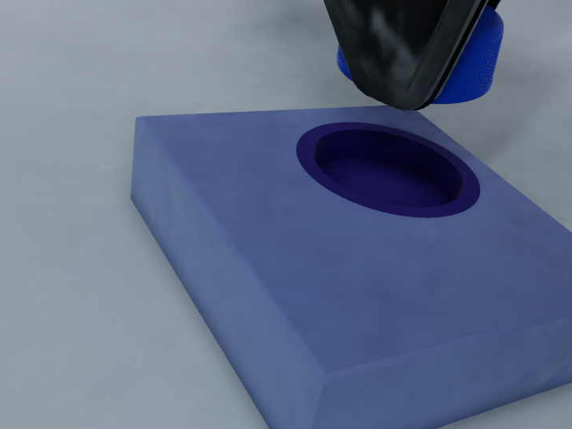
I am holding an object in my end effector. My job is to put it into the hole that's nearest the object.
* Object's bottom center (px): [413, 69]
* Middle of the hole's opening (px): [388, 165]
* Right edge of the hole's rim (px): [463, 186]
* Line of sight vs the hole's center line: 64°
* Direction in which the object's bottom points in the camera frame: [-0.11, 0.80, 0.59]
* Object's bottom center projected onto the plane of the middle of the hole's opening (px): [385, 170]
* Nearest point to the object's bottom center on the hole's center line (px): [417, 66]
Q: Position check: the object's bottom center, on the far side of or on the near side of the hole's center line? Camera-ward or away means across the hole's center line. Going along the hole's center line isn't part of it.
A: Near side
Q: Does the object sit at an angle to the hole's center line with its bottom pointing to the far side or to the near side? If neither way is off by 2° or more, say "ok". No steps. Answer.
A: Far side
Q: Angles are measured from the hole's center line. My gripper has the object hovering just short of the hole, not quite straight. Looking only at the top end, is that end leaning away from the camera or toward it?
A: Toward the camera.
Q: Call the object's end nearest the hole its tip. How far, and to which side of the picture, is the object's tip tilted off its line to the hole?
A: 5° to the right
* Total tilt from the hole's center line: 6°
